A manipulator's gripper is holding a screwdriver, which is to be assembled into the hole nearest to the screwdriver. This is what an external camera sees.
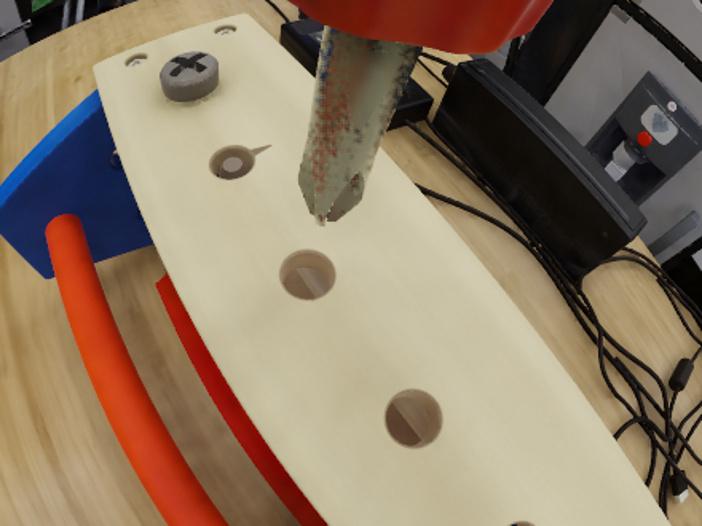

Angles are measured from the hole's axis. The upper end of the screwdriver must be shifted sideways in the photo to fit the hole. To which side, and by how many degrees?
Left, 2°
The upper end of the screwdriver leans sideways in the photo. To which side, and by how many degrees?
Right, 2°
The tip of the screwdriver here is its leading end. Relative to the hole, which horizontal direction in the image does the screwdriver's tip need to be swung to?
Right
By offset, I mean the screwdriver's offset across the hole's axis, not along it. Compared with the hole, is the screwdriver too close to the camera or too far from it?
Too far
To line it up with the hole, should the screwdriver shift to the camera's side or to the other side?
the camera's side
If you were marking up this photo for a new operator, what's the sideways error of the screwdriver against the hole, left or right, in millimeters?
Right, 1.7 mm
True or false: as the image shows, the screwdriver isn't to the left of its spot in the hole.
True
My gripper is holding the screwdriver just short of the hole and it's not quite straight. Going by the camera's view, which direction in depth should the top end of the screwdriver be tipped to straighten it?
Away from the camera
